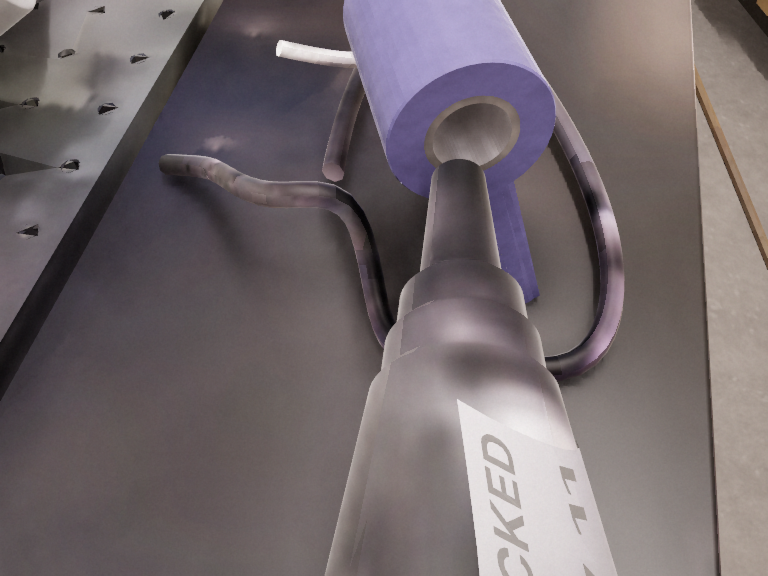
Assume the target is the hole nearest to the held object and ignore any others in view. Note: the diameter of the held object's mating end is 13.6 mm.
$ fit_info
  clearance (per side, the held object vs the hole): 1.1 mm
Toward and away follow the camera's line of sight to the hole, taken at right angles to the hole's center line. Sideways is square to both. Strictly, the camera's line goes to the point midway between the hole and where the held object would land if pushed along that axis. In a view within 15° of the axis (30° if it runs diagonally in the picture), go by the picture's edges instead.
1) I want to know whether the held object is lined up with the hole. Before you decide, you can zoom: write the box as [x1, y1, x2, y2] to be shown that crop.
[280, 10, 660, 390]
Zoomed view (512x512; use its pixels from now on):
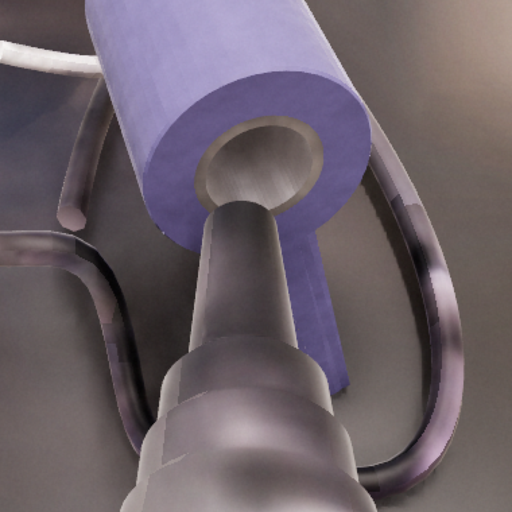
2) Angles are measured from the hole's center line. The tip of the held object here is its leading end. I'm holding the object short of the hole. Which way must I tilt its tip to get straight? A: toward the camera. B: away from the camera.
A
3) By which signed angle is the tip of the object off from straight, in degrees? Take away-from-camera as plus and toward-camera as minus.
+6°
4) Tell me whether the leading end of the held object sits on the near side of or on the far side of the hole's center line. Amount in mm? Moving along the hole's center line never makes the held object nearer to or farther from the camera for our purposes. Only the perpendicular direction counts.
far side, 0.1 mm
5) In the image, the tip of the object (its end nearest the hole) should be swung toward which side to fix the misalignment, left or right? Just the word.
left
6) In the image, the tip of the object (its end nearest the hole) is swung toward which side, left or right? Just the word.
right
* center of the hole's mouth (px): (259,171)
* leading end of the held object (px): (240,228)
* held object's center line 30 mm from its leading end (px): (244,397)
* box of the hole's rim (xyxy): [205, 125, 312, 213]
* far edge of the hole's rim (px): (273,207)
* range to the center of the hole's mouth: 15.6 cm
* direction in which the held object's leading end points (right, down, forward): [0.04, -0.77, 0.64]
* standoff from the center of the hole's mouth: 8.7 mm
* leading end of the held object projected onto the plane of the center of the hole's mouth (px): (224,187)
